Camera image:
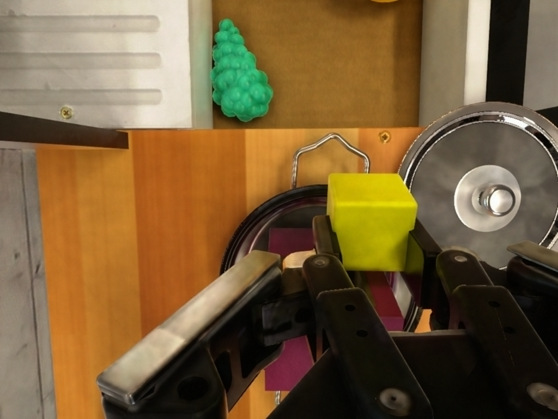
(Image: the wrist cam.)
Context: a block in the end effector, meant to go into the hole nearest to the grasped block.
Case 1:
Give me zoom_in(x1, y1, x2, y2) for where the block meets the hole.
zoom_in(210, 130, 480, 400)
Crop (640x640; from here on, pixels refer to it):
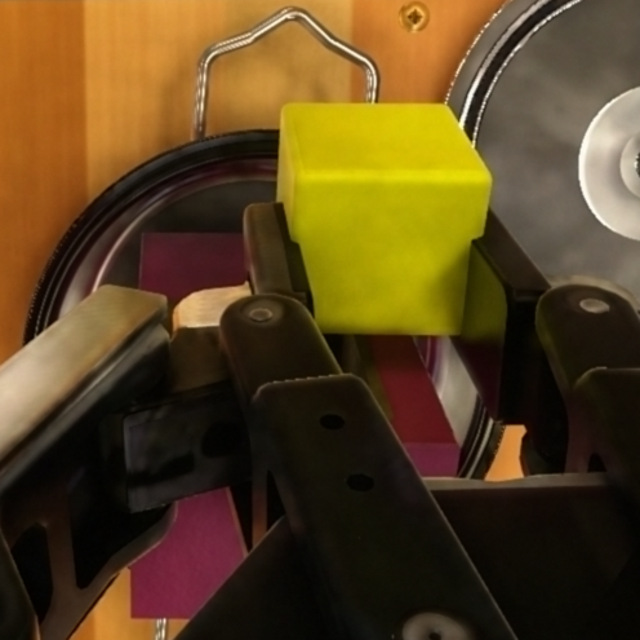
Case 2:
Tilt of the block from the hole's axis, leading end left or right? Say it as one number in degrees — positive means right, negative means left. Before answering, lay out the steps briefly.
Leading end at (363, 288)
20 mm back along its center line: (373, 185)
If it were straight, that would be at (374, 183)
The difference has a component of 0.4 px left
At about 6.19 px/mm, that's 0.4 / 6.19 = 0.1 mm
Its back end leans asin(0.1 / 20) = 0° that way
Answer: 0
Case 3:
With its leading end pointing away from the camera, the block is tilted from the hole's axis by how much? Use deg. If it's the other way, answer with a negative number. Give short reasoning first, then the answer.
If it were straight, the block would be seen about 61° from end-on
It's seen about 58° from end-on
Its back end leans 61 - 58 = 3° toward the camera, so its leading end points away from the camera
Answer: +3
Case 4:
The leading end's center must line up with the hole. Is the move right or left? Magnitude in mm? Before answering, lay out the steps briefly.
Leading end at (363, 288), hole at (267, 355)
Gap along the axis ≈ 9.1 mm
Pushed straight in, it lands at (358, 333)
Its miss has a component of 89.7 px right
Scale that way ≈ 5.82 px/mm
Offset = 89.7 / 5.82 = 15.4 mm
Answer: Left, 15.4 mm
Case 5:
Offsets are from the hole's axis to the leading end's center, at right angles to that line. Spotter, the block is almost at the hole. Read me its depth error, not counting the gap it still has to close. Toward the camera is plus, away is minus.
-9.9 mm
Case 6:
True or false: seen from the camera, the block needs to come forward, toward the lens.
True
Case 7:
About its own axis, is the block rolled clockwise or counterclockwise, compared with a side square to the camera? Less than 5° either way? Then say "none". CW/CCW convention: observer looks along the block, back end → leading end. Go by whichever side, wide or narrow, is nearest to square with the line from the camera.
Counterclockwise
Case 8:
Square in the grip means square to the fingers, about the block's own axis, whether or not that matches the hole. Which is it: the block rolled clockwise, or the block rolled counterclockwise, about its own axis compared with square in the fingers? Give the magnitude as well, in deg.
Clockwise, 1°
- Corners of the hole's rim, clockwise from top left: (173, 306), (344, 307), (378, 414), (174, 412)
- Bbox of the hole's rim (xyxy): [173, 306, 378, 414]
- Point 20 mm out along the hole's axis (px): (273, 251)
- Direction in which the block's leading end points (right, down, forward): [0.01, 0.90, 0.45]
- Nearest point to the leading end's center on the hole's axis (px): (269, 309)
